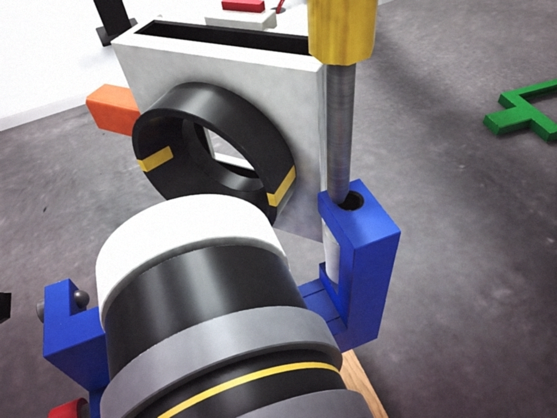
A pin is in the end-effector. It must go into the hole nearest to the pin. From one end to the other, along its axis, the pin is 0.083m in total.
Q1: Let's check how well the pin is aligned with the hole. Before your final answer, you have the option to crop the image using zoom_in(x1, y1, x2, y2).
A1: zoom_in(290, 110, 410, 230)
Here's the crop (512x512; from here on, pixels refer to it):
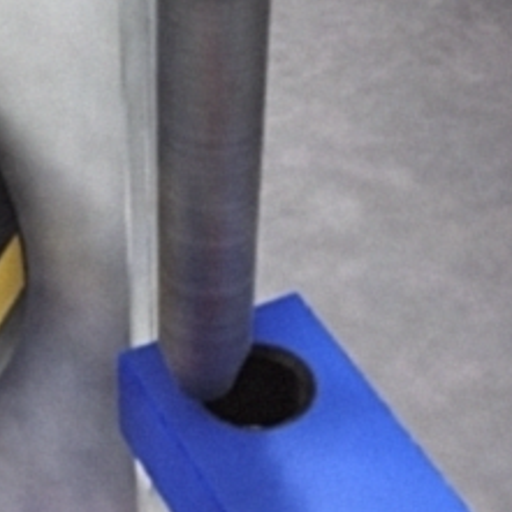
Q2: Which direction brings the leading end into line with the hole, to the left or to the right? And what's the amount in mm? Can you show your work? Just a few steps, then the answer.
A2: Leading end at (203, 383), hole at (255, 386)
Gap along the axis ≈ 1.0 mm
Pushed straight in, it lands at (203, 392)
Its miss has a component of 51.6 px to the left
Scale that way ≈ 13.19 px/mm
Offset = 51.6 / 13.19 = 3.9 mm
Final answer: Right, 3.9 mm
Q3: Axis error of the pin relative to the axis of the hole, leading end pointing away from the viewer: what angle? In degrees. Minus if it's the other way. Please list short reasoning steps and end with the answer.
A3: Leading end at (203, 383)
30 mm back along its center line: (211, 62)
If it were straight, that would be at (215, 62)
The difference has a component of 0.4 px away from the viewer
At about 9.77 px/mm, that's 0.4 / 9.77 = 0.0 mm
Its tail end leans asin(0.0 / 30) = 0° that way
Final answer: 0
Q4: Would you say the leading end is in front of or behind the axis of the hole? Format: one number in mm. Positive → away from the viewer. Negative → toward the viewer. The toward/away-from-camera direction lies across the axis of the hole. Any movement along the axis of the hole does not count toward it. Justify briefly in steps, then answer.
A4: Leading end at (203, 383), hole at (255, 386)
Gap along the axis ≈ 1.0 mm
Pushed straight in, it lands at (203, 392)
Its miss has a component of 8.7 px toward the viewer
Scale that way ≈ 9.64 px/mm
Offset = 8.7 / 9.64 = 0.9 mm
Final answer: -0.9
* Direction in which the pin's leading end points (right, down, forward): [0.09, 0.66, 0.75]
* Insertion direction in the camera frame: [0.09, 0.66, 0.75]
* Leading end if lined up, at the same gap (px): (255, 377)
